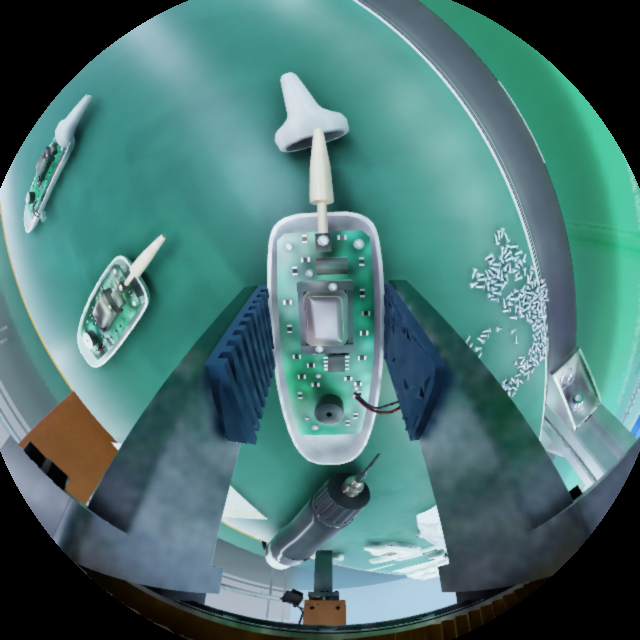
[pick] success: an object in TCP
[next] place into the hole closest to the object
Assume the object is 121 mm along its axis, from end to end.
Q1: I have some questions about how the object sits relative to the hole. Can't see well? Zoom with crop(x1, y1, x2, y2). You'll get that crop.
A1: crop(220, 40, 390, 210)
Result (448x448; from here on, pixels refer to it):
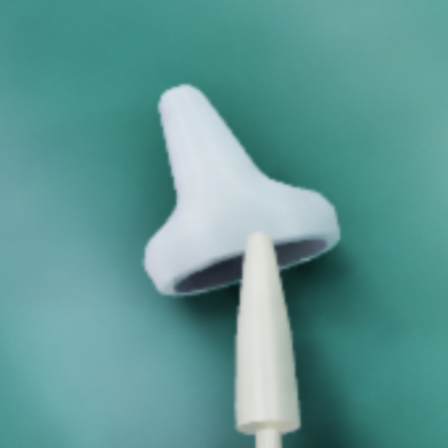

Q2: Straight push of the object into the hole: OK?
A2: No. Swing the object's tail end 15.1° right and 9.0° to the far side, pivoting on its leading end. Move the object 2.1 mm left and 13.6 mm to the far side. Then slide it straight in.

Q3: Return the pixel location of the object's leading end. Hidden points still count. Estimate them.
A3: (259, 238)

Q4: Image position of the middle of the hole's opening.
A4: (251, 264)

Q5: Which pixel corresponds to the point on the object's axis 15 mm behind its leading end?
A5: (264, 348)

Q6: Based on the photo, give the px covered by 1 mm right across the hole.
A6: 7.4

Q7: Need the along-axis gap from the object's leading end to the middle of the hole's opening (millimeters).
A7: 2.5

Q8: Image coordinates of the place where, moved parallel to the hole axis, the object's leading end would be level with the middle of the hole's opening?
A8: (252, 221)
